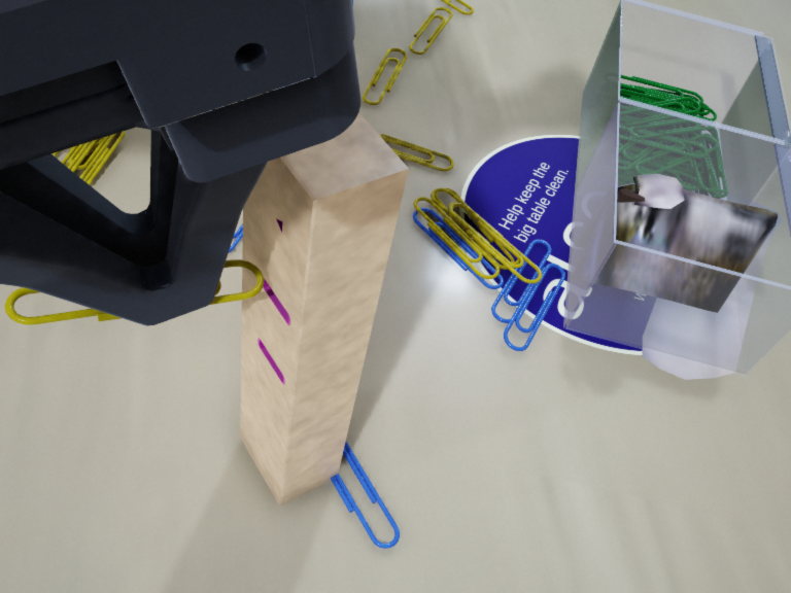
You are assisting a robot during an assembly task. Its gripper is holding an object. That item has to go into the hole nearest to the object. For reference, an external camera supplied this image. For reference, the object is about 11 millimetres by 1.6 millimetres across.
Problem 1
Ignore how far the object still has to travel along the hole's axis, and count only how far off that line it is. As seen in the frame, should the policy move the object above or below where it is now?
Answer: Below
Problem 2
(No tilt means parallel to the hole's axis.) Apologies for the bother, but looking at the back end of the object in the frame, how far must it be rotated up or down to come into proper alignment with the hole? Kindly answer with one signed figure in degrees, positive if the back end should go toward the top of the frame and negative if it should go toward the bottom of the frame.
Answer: -12°
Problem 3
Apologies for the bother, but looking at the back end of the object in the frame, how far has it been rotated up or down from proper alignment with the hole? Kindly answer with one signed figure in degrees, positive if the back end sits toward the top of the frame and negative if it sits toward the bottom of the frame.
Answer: +12°
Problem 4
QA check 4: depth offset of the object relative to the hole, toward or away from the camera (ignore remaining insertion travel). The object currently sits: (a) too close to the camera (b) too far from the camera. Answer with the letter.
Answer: a
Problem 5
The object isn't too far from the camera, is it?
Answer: No, it isn't.
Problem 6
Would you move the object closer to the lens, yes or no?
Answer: No
